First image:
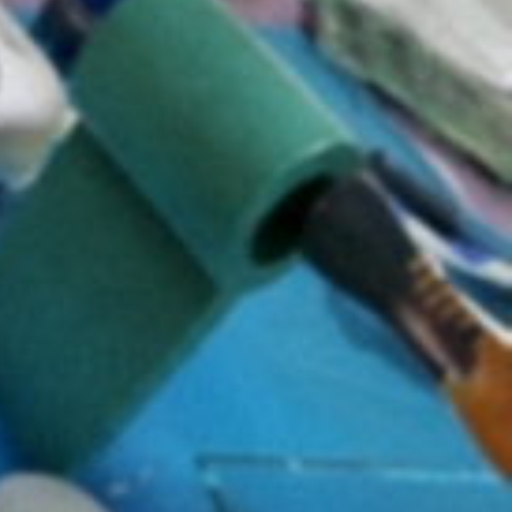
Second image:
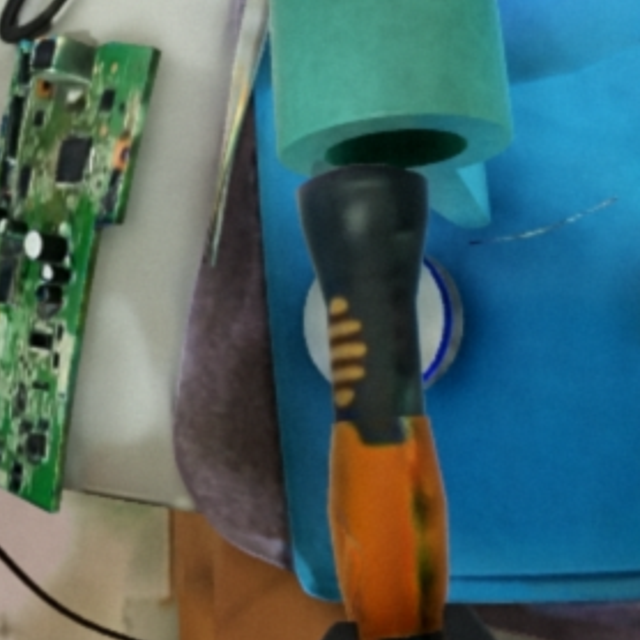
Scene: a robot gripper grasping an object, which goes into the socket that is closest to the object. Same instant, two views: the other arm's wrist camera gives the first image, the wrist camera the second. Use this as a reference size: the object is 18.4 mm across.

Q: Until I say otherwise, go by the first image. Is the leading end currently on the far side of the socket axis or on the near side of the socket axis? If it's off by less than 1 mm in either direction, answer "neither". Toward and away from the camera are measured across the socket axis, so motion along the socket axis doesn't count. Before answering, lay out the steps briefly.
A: The first image: leading end at [326, 209], socket at [294, 221]
The second image: leading end at [362, 176], socket at [396, 151]
Let g be the gap along the axis, d the offset away from the first image's camera, and s the offset downward in the first image
s ≈ -5.5 mm
In the first image it looks 2.4 mm out along the axis: 0.93 g + 0.37 d = 2.4
In the second image it looks -4.9 mm across the axis (right is positive): 1.0 d - 0.01 s = -4.9
Solving: g = 4.6 mm, d = -5.0 mm
So: near side
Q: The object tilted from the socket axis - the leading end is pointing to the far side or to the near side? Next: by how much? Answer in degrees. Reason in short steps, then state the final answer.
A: If it were straight, the object would be seen about 69° from end-on
It's seen about 68° from end-on
Its back end leans 69 - 68 = 1° to the near side, so its leading end points to the far side
So: 1 degree to the far side
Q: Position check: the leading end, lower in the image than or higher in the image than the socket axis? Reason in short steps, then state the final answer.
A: Leading end at [326, 209], socket at [294, 221]
Gap along the axis ≈ 4.6 mm
Pushed straight in, it lands at [308, 188]
Its miss has a component of 32.4 px toward the top of the picture
Scale that way ≈ 5.84 px/mm
Offset = 32.4 / 5.84 = 5.5 mm
So: higher
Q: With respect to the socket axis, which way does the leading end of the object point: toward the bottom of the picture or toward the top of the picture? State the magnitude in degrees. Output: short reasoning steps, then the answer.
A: Leading end at [326, 209]
30 mm back along its center line: [452, 345]
If it were straight, that would be at [443, 357]
The difference has a component of 15.0 px toward the top of the picture
At about 6.28 px/mm, that's 15.0 / 6.28 = 2.4 mm
Its back end leans asin(2.4 / 30) = 5° that way, so its leading end points toward the bottom of the picture
So: 5 degrees down
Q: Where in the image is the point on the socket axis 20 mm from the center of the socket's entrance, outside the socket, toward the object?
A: [368, 314]
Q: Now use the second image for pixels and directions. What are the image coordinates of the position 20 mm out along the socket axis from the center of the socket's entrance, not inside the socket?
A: [408, 287]
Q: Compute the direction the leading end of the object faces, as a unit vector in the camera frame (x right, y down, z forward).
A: [-0.09, -0.98, 0.16]
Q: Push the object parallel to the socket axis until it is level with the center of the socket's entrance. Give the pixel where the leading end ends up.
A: [359, 143]
